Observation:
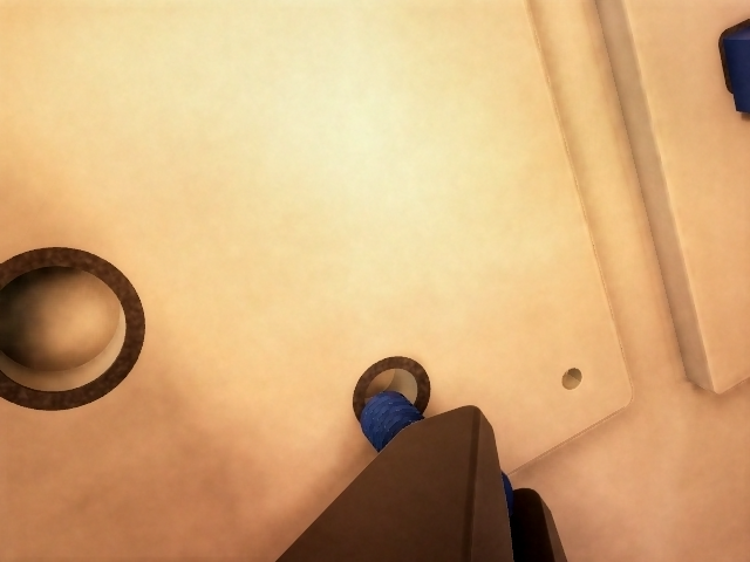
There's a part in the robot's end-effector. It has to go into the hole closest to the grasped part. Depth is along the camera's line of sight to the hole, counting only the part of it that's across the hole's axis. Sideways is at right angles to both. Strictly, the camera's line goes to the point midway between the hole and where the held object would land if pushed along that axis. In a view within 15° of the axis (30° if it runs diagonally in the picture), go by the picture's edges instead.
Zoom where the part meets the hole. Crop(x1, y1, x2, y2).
crop(300, 320, 460, 480)
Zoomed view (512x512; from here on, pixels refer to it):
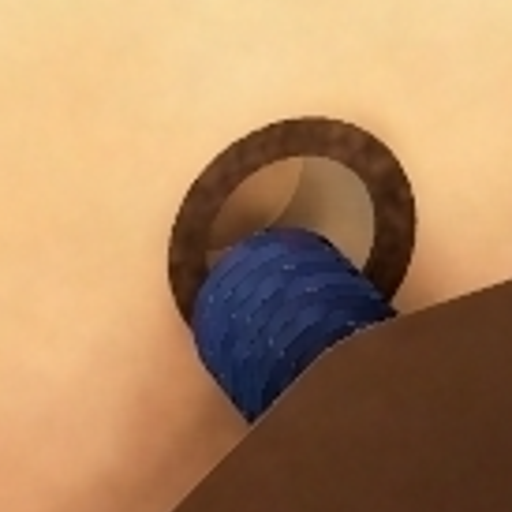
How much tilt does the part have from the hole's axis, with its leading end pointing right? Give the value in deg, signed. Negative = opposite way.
1
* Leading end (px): (270, 306)
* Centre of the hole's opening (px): (294, 243)
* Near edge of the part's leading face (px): (217, 250)
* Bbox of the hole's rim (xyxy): [206, 156, 380, 329]
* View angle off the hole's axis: 32°
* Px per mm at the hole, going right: 21.2
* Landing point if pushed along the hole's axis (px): (252, 286)
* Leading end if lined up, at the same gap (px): (312, 262)
